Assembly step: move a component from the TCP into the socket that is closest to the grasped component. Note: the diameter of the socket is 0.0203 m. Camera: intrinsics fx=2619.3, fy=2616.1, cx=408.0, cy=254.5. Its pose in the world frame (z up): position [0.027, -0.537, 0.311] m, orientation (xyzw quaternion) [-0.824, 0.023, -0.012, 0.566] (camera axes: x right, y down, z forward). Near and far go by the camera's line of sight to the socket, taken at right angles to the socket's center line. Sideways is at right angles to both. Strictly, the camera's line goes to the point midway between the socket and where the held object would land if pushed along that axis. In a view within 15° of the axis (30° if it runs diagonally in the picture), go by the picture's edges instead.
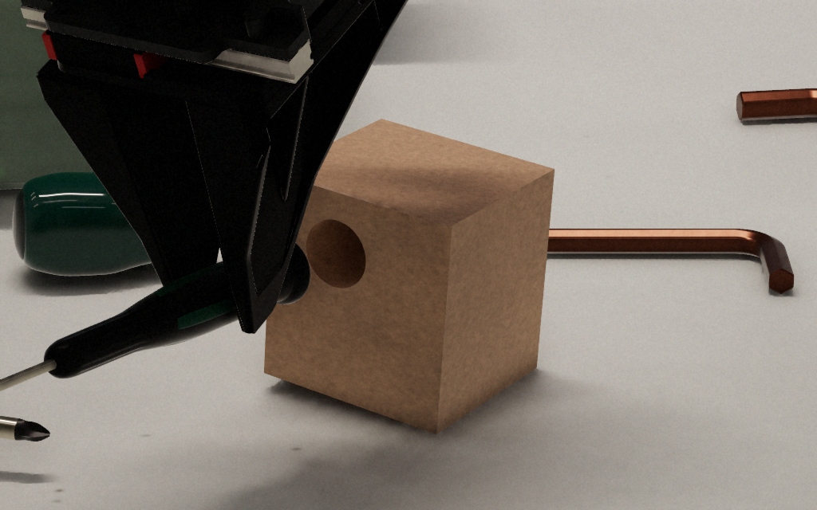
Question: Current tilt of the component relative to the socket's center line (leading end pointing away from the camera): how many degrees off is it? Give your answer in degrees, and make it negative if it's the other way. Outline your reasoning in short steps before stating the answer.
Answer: Leading end at [284, 268]
50 mm back along its center line: [173, 314]
If it were straight, that would be at [170, 328]
The difference has a component of 8.0 px towards the camera
At about 2.83 px/mm, that's 8.0 / 2.83 = 2.8 mm
Its rear end leans asin(2.8 / 50) = 3° that way, so its leading end points away from the camera
Answer: 3

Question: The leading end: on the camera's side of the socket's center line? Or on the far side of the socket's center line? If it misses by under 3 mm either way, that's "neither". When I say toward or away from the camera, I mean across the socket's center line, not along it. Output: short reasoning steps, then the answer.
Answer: Leading end at [284, 268], socket at [335, 253]
Gap along the axis ≈ 27.3 mm
Pushed straight in, it lands at [341, 238]
Its miss has a component of 12.5 px towards the camera
Scale that way ≈ 2.74 px/mm
Offset = 12.5 / 2.74 = 4.6 mm
Answer: camera's side

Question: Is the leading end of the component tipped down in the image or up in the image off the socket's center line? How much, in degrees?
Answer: down, 3 degrees

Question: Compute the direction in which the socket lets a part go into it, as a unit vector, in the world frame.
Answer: [0.59, 0.81, 0.00]

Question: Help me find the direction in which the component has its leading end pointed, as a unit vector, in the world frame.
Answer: [0.57, 0.81, -0.08]

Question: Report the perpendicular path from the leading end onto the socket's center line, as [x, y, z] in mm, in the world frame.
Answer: [-1.6, 1.2, -5.2]

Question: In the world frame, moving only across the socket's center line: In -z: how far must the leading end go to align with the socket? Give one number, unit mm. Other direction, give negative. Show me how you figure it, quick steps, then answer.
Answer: Move down in the image ≈ 3.2 mm, along [0.45, -0.33, -0.83]
Move away from the camera ≈ 4.6 mm, along [-0.67, 0.49, -0.55]
z: 3.2 × -0.83 + 4.6 × -0.55 = -5.2 mm
Answer: 5.2
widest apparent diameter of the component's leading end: 70 px
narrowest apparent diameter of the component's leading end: 55 px
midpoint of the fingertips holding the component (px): [241, 292]
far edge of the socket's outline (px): [311, 266]
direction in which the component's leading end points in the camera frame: [0.53, -0.23, 0.81]
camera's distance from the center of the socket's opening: 73.5 cm
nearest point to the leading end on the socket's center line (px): [279, 284]
